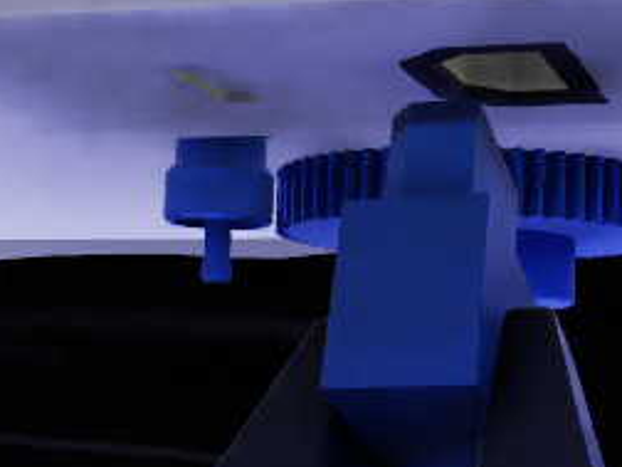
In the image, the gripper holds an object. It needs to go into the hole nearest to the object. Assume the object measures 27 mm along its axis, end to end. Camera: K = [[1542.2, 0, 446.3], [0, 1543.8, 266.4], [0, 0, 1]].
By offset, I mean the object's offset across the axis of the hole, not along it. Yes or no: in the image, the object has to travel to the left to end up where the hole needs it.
No
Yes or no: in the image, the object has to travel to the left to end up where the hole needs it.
No
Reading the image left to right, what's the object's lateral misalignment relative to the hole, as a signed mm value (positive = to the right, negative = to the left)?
-4 mm
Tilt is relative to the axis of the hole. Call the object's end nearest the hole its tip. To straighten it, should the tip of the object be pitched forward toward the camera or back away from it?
The tip should be pitched forward toward the camera.
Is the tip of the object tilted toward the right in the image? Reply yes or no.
yes
